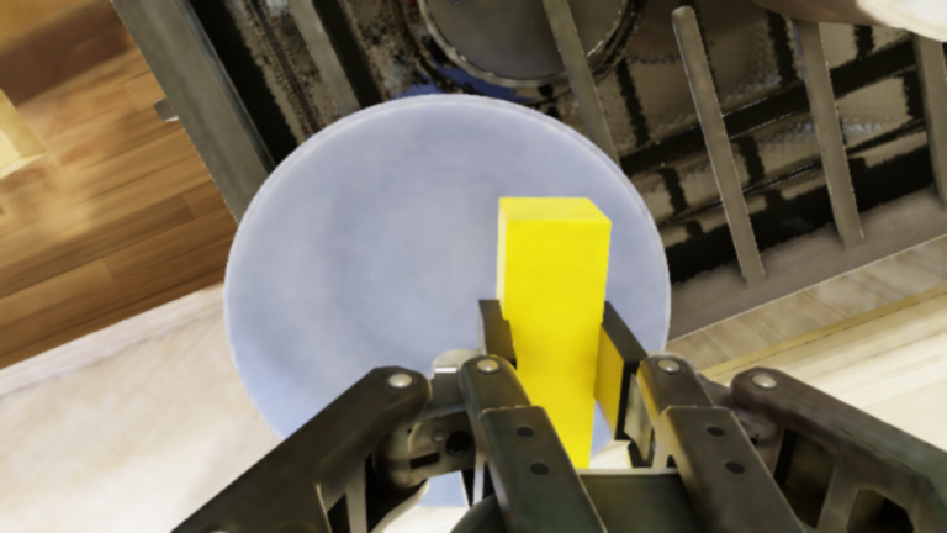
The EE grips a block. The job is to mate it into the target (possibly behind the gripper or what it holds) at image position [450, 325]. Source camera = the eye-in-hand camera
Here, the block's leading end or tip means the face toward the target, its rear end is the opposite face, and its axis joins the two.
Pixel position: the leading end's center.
x=537, y=325

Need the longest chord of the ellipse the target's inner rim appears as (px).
435 px

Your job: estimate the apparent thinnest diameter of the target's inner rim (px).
401 px

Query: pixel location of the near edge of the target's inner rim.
x=406, y=104

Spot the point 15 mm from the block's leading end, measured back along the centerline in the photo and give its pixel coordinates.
x=543, y=347

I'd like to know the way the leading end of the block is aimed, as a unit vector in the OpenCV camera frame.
[-0.03, -0.32, 0.95]

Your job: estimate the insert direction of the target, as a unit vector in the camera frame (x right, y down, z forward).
[-0.05, -0.31, 0.95]

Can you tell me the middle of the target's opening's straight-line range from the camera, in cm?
22.8 cm

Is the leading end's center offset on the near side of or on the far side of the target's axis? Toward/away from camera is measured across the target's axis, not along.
Near side

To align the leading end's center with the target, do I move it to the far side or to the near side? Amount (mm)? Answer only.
Far side, 12.7 mm

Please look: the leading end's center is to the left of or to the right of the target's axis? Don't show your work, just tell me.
Right

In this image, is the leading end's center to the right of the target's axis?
Yes

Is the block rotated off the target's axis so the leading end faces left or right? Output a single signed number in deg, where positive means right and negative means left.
+1
